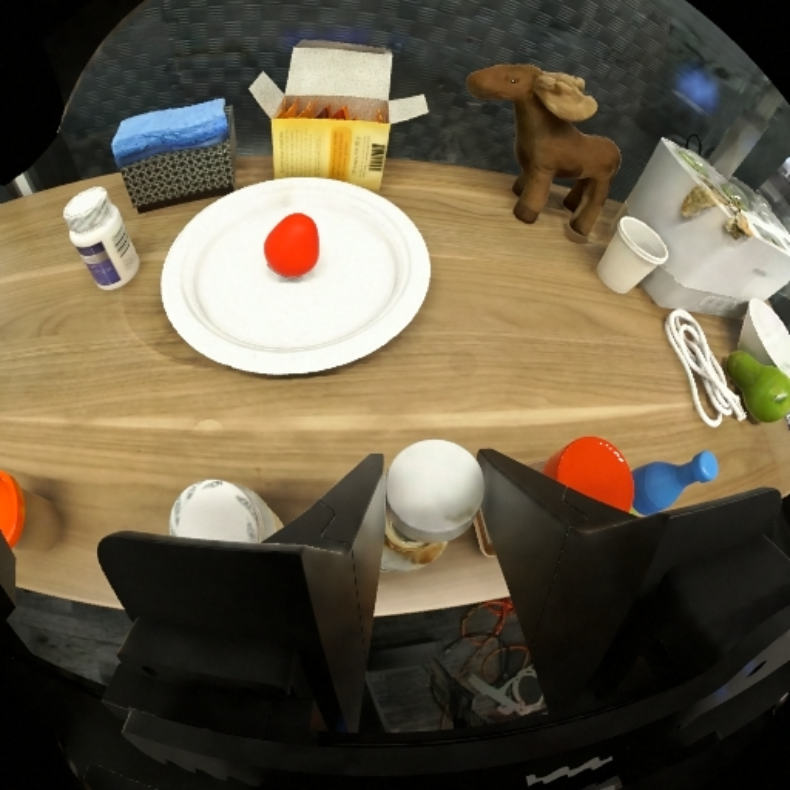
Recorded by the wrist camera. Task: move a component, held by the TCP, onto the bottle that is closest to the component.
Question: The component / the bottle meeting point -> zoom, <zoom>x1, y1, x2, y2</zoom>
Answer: <zoom>300, 410, 490, 600</zoom>
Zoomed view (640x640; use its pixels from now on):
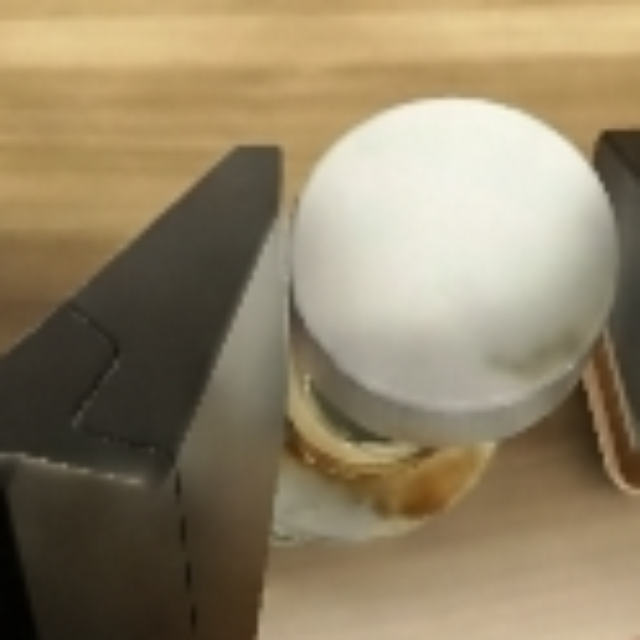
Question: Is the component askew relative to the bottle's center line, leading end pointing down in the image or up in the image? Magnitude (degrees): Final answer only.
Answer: 9° down
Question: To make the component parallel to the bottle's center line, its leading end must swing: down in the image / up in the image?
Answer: Up
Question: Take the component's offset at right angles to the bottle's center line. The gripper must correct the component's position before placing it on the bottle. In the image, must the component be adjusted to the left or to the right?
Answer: To the right
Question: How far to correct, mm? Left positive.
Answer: -3.6 mm
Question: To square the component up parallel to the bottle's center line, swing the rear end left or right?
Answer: Right
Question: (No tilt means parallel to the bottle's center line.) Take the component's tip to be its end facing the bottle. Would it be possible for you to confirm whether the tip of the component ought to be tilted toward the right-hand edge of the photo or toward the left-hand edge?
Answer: It ought to be tilted toward the left-hand edge.
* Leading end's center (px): [445, 292]
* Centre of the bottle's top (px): [388, 360]
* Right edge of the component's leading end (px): [603, 284]
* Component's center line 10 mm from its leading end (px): [454, 249]
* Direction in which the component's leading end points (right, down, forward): [0.02, 0.56, 0.83]
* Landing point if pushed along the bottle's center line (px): [357, 359]
